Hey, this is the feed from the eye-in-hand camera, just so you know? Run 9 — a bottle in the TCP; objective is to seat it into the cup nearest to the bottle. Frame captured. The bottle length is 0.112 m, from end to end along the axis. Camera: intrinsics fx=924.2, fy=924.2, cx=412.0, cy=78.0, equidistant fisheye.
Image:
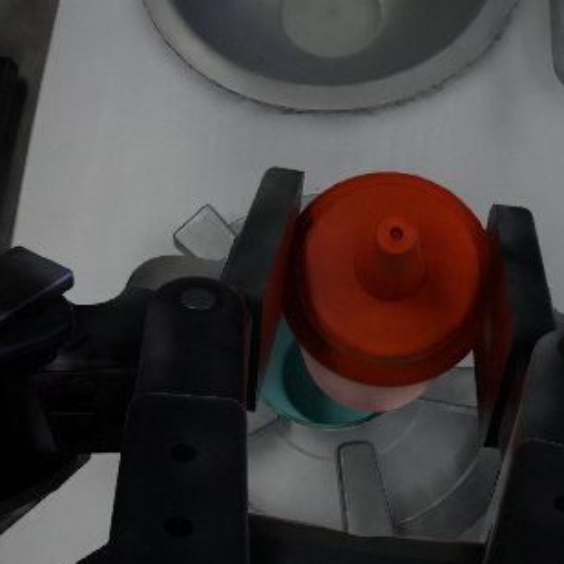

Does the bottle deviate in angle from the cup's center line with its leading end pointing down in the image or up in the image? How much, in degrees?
4° up
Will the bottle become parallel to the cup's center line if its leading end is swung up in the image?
No
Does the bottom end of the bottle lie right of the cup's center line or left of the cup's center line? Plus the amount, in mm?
11 mm right
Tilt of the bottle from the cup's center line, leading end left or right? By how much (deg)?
1° left
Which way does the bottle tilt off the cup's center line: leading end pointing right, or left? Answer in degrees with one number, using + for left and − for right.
1
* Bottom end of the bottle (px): [373, 342]
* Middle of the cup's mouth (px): [330, 335]
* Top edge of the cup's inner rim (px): [332, 249]
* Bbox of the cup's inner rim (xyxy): [240, 249, 421, 424]
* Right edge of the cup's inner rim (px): [421, 336]
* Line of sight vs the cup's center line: 12°
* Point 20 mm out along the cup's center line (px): [328, 318]
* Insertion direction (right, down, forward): [-0.06, 0.46, 0.89]
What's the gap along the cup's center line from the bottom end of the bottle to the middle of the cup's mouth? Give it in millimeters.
Hard to tell when looking along the axis: roughly 3 to 28 mm. A side view would settle it.
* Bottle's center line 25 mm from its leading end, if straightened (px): [375, 320]
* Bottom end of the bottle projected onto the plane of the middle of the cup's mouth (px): [372, 348]
